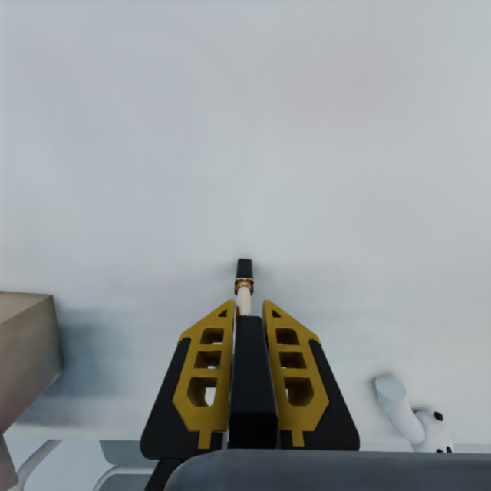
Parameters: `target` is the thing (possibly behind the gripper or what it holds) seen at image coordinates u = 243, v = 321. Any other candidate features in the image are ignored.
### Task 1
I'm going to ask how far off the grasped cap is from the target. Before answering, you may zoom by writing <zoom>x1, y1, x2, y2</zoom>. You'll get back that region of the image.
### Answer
<zoom>190, 300, 290, 400</zoom>
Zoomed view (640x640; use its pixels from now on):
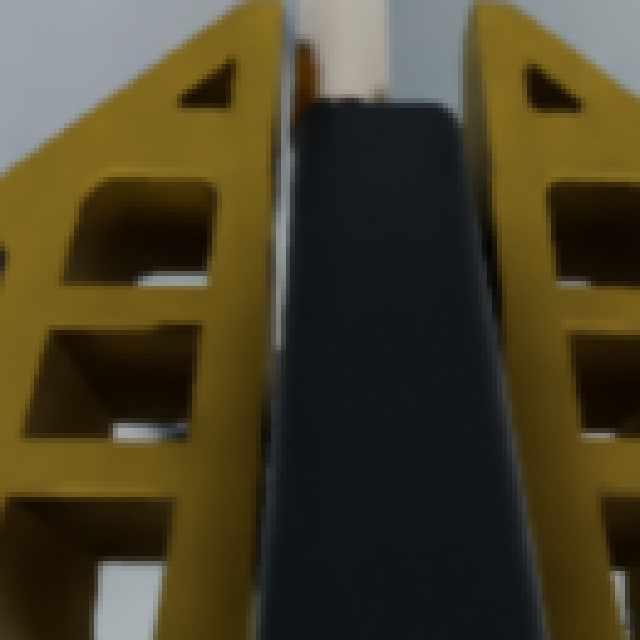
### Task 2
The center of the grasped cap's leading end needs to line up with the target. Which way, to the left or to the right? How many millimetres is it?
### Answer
Left, 3.3 mm
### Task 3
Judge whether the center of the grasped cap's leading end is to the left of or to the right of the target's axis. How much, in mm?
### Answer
Right, 3.3 mm
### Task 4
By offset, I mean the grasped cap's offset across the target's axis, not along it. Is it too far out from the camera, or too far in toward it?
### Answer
Too far out from the camera, 3.2 mm.
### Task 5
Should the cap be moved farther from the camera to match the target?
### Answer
No
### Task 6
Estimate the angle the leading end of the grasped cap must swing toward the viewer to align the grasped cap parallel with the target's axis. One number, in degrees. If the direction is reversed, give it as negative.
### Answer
+8
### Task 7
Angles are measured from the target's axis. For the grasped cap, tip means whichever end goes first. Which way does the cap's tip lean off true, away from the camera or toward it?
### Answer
Away
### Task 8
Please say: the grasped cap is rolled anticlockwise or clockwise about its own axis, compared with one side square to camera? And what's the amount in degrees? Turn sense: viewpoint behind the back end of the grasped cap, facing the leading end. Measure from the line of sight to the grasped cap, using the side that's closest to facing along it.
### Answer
Clockwise, 4 degrees
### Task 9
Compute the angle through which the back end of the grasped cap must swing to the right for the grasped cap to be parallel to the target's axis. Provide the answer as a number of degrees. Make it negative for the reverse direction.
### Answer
-1
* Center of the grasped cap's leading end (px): (377, 178)
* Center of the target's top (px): (340, 139)
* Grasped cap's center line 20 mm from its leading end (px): (383, 342)
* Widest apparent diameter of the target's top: 104 px
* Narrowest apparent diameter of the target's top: 87 px
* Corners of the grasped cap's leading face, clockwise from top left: (295, 99), (463, 103), (456, 255), (292, 252)
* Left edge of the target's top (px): (288, 139)
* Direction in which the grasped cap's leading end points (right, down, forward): [-0.01, -0.15, 0.99]
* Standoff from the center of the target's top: 1.2 mm
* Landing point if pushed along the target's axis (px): (376, 169)
